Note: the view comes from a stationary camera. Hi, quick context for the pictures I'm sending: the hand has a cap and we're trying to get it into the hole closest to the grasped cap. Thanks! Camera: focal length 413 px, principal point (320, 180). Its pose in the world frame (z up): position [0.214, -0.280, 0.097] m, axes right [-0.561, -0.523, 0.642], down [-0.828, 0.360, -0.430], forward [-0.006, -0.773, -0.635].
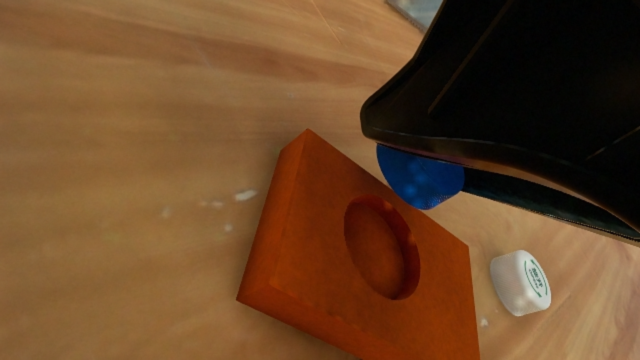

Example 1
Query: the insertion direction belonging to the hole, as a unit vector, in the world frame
[0.00, 0.00, -1.00]
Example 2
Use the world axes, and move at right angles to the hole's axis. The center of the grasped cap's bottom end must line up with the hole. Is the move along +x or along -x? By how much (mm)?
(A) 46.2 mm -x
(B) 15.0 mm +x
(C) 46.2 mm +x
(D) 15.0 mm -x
D
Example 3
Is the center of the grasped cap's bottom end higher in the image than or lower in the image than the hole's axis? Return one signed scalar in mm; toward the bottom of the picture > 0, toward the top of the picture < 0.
-18.2
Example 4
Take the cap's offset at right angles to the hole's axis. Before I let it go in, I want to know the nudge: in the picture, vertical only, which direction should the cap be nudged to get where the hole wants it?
Down
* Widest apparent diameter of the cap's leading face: 89 px
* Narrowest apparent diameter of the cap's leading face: 46 px
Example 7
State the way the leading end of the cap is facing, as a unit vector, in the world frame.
[-0.06, -0.04, -1.00]
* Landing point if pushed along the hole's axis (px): (382, 185)
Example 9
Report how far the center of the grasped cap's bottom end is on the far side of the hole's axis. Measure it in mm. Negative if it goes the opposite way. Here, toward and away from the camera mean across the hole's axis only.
15.6
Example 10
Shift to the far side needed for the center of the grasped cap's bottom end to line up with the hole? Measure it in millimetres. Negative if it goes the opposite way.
-15.6
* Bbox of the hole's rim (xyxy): [344, 193, 420, 299]
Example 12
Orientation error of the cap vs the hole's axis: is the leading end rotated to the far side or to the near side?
Far side
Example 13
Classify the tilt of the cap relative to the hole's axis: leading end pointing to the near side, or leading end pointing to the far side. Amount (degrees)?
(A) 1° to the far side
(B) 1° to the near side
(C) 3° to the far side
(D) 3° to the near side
C
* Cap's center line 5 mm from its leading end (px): (419, 162)
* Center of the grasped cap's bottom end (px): (408, 169)
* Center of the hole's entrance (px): (384, 244)
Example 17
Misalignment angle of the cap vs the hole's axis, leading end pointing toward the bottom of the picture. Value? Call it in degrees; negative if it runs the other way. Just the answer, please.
3
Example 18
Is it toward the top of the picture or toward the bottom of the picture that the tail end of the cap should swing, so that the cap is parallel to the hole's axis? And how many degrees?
3° down
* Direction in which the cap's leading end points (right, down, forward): [-0.59, 0.46, 0.66]
